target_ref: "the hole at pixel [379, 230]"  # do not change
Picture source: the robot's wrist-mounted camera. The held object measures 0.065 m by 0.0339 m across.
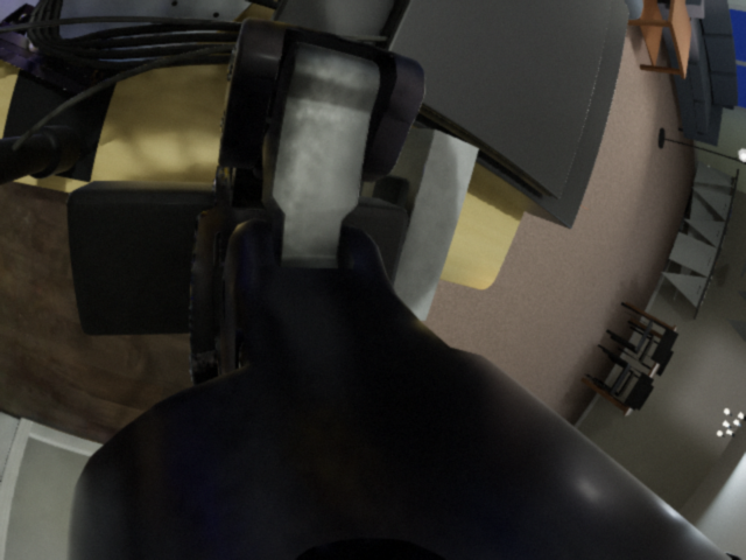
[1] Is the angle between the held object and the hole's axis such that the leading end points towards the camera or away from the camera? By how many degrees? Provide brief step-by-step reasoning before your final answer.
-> Leading end at (385, 259)
50 mm back along its center line: (300, 257)
If it were straight, that would be at (301, 251)
The difference has a component of 0.3 px away from the camera
At about 0.66 px/mm, that's 0.3 / 0.66 = 0.5 mm
Its back end leans asin(0.5 / 50) = 1° that way, so its leading end points towards the camera
Answer: Towards, 1°
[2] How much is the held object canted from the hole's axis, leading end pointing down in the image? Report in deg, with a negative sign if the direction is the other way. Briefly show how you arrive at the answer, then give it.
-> Leading end at (385, 259)
50 mm back along its center line: (300, 257)
If it were straight, that would be at (301, 251)
The difference has a component of 6.1 px down in the image
At about 2.0 px/mm, that's 6.1 / 2.0 = 3.0 mm
Its back end leans asin(3.0 / 50) = 3° that way, so its leading end points up in the image
Answer: -3
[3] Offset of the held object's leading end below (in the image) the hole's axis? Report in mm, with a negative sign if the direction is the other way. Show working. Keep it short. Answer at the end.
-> Leading end at (385, 259), hole at (379, 230)
Gap along the axis ≈ 2.7 mm
Pushed straight in, it lands at (388, 259)
Its miss has a component of 28.3 px down in the image
Scale that way ≈ 1.69 px/mm
Offset = 28.3 / 1.69 = 16.7 mm
Answer: 16.7
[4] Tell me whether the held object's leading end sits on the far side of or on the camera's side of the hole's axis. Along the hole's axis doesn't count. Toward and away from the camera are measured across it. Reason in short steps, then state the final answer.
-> Leading end at (385, 259), hole at (379, 230)
Gap along the axis ≈ 2.7 mm
Pushed straight in, it lands at (388, 259)
Its miss has a component of 13.4 px towards the camera
Scale that way ≈ 0.92 px/mm
Offset = 13.4 / 0.92 = 14.6 mm
Answer: Camera's side
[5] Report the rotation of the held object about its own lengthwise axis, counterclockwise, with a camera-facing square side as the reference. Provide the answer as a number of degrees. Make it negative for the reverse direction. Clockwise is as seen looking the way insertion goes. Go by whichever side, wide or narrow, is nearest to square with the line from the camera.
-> -19
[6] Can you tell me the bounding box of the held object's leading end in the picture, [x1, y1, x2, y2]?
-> [362, 200, 412, 320]
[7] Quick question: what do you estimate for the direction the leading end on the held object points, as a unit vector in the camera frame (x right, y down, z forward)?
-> [0.86, -0.01, 0.51]
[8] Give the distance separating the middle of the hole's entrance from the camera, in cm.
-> 20.3 cm
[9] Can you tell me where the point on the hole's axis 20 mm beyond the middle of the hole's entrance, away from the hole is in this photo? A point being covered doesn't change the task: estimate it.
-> (350, 225)
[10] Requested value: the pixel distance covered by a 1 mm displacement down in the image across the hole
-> 1.6
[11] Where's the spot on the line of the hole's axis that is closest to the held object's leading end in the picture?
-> (375, 229)
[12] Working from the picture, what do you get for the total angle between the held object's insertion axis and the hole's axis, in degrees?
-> 4°
